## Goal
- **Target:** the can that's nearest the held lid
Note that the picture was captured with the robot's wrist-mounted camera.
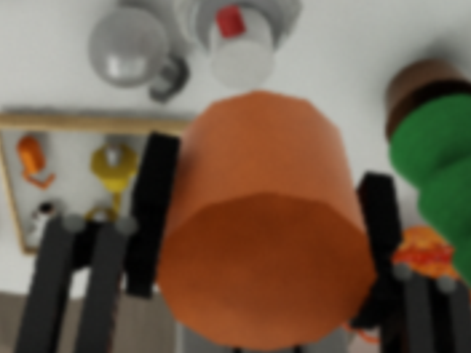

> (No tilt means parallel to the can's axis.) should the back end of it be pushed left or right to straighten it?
right
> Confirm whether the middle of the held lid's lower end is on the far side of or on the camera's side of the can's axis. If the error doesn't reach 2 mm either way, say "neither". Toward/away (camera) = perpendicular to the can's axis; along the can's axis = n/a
far side
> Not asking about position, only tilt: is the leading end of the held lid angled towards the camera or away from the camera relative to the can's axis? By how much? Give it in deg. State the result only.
10.6° away
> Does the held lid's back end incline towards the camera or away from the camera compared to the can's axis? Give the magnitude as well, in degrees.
10.6° towards
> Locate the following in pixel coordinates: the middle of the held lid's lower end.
[261, 168]
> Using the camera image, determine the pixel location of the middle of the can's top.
[243, 66]
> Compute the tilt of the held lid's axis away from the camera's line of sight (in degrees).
33.6
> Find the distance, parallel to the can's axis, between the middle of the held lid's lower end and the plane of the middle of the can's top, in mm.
38.5 mm
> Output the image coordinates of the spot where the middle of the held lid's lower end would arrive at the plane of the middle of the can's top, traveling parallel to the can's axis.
[251, 77]
